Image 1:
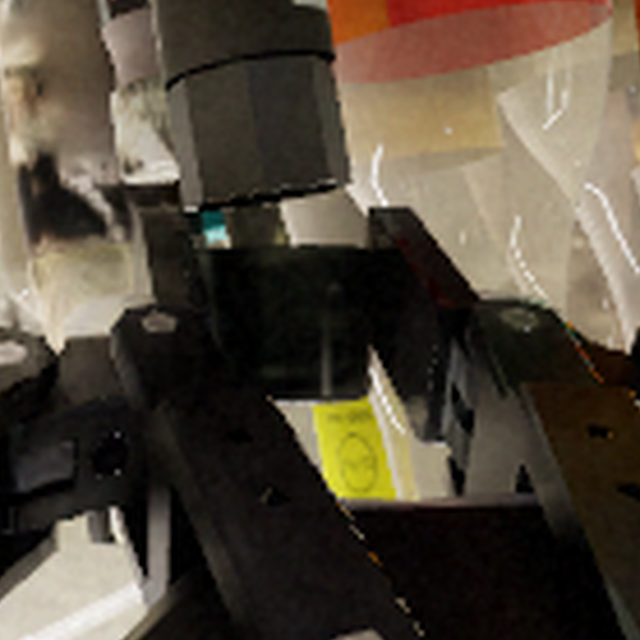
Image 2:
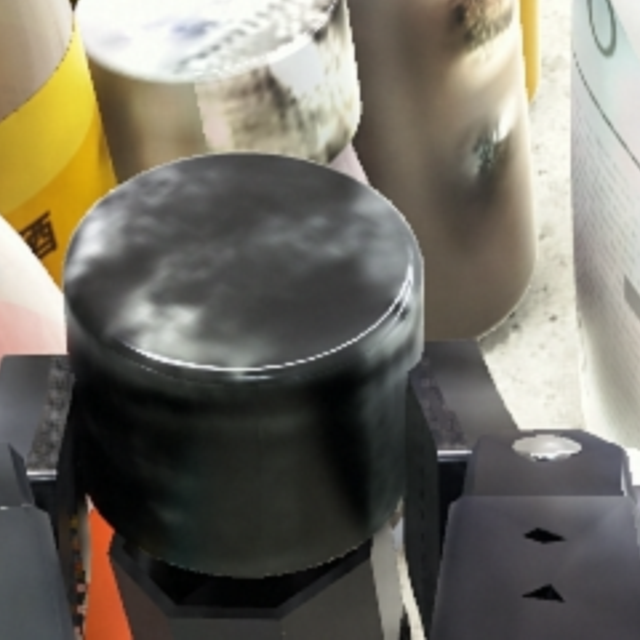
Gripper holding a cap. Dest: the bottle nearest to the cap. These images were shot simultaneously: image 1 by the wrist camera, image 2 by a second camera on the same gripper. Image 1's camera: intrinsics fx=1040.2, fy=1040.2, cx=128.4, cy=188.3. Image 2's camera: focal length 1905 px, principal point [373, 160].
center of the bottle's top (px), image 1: [267, 197]
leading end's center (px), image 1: [267, 250]
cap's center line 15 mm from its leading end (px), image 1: [270, 340]
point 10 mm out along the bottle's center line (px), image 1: [277, 256]
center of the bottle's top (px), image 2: [247, 513]
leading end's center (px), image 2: [248, 446]
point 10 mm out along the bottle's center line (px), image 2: [232, 444]
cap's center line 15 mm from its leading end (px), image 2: [244, 332]
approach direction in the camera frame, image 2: [0.11, 0.79, 0.61]
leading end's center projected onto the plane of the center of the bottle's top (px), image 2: [261, 506]
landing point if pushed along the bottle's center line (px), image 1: [258, 199]

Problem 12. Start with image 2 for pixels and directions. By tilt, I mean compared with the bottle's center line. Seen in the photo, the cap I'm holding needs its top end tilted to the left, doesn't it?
Yes

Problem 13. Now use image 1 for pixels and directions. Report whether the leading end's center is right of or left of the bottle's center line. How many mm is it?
2 mm left

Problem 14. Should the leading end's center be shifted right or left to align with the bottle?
right
